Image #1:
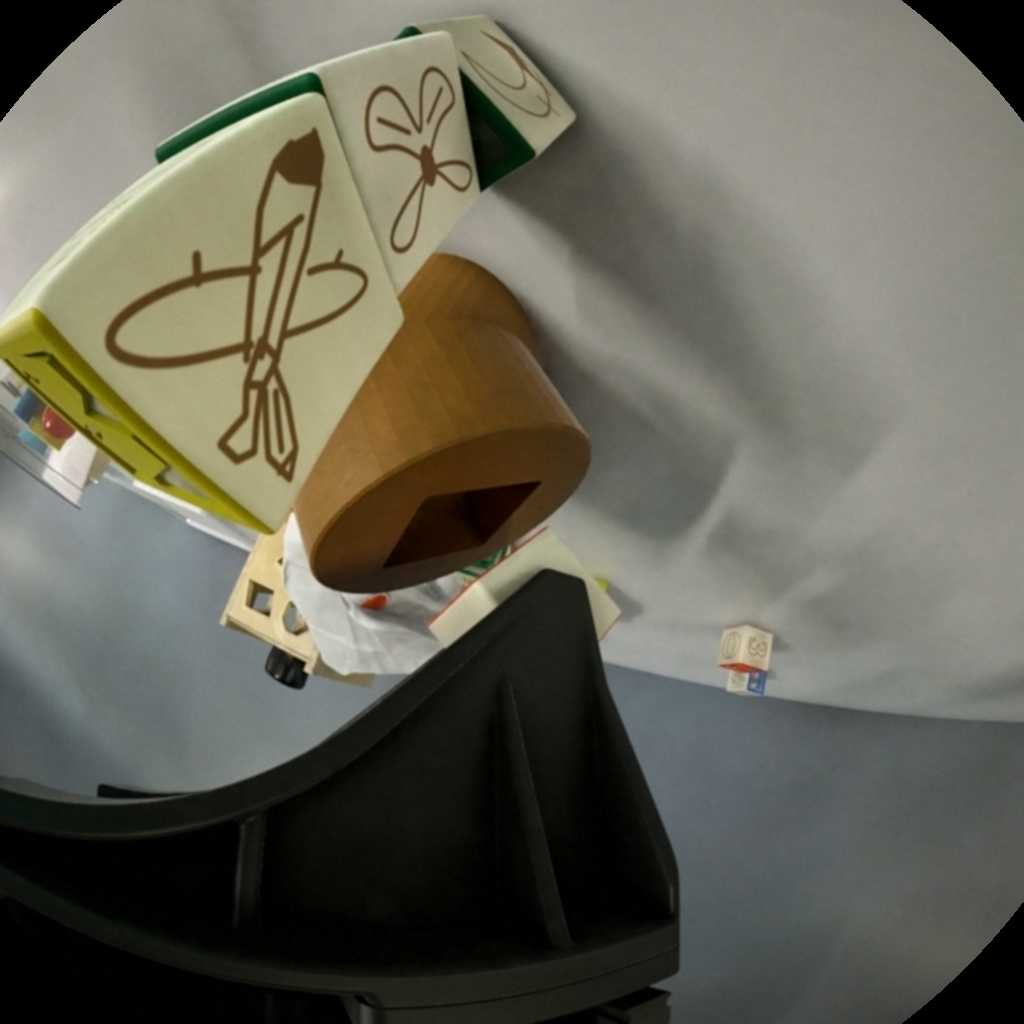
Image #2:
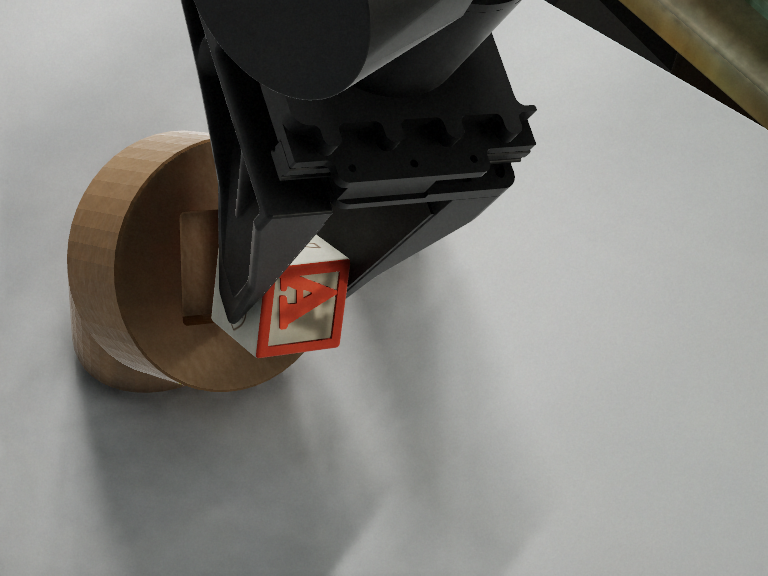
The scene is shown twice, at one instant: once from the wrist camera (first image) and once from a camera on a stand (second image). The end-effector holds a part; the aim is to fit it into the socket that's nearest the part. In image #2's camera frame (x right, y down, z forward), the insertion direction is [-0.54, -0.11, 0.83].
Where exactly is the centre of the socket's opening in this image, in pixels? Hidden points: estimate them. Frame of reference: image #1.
(459, 526)
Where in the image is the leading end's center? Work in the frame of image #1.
(486, 576)
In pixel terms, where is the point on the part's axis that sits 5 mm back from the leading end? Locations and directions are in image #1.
(498, 590)
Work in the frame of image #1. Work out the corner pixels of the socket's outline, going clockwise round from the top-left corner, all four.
(424, 496), (543, 480), (483, 545), (380, 569)
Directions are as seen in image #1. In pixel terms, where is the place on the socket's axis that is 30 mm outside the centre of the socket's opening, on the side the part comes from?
(509, 626)
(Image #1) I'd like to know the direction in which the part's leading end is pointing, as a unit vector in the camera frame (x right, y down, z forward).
[-0.64, -0.76, 0.13]
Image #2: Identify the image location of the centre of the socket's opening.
(231, 264)
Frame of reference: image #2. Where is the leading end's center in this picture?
(256, 271)
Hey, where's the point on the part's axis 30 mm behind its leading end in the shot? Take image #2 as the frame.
(303, 309)
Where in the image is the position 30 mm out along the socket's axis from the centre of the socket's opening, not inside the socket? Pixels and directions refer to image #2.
(278, 274)
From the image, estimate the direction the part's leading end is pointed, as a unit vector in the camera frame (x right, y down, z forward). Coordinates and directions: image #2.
[-0.52, -0.39, 0.76]
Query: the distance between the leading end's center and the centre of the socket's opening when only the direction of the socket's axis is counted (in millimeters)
15.6 mm
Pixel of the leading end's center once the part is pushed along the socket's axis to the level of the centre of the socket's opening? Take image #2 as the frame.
(232, 266)
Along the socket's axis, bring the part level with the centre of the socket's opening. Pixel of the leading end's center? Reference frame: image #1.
(461, 525)
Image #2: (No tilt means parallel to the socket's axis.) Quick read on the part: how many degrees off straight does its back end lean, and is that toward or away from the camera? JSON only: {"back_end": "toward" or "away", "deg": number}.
{"back_end": "away", "deg": 4}
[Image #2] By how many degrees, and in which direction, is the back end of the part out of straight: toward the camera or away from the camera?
4°, away from the camera
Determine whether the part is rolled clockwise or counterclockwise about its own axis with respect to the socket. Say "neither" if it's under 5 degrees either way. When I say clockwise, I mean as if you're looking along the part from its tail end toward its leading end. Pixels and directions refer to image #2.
neither
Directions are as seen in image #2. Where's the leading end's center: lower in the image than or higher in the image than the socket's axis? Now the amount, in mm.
Lower, 0.4 mm
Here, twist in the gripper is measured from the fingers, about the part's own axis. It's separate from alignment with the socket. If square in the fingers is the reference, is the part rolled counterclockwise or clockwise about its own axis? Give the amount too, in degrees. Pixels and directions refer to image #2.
Counterclockwise, 1 degree
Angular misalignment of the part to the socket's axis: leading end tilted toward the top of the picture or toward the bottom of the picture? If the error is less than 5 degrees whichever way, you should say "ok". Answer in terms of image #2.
Up
